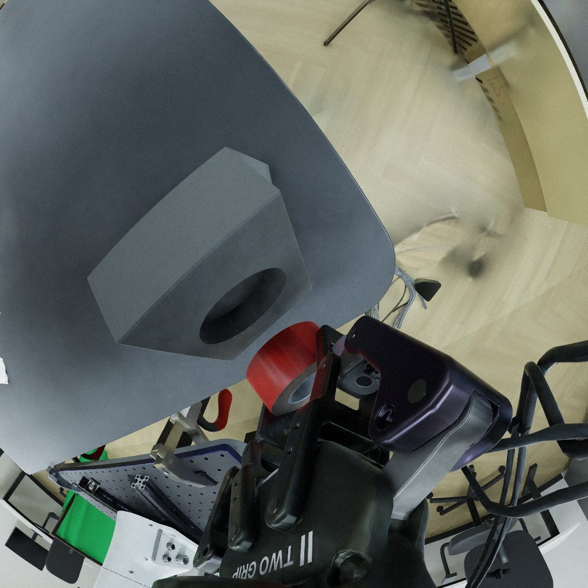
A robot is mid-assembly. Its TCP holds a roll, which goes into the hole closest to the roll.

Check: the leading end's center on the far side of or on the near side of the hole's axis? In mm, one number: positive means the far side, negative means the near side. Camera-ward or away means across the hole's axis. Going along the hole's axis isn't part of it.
33
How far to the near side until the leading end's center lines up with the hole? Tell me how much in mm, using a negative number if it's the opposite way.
33
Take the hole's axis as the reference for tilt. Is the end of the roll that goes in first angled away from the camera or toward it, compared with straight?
away
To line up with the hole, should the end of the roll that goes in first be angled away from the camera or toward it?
toward
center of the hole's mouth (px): [244, 308]
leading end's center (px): [283, 354]
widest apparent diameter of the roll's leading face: 89 px
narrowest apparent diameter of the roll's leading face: 37 px
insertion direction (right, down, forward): [-0.66, -0.70, 0.29]
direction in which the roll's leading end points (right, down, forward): [-0.60, -0.59, 0.53]
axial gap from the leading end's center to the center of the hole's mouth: 24 mm
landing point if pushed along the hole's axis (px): [257, 324]
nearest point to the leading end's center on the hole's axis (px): [276, 345]
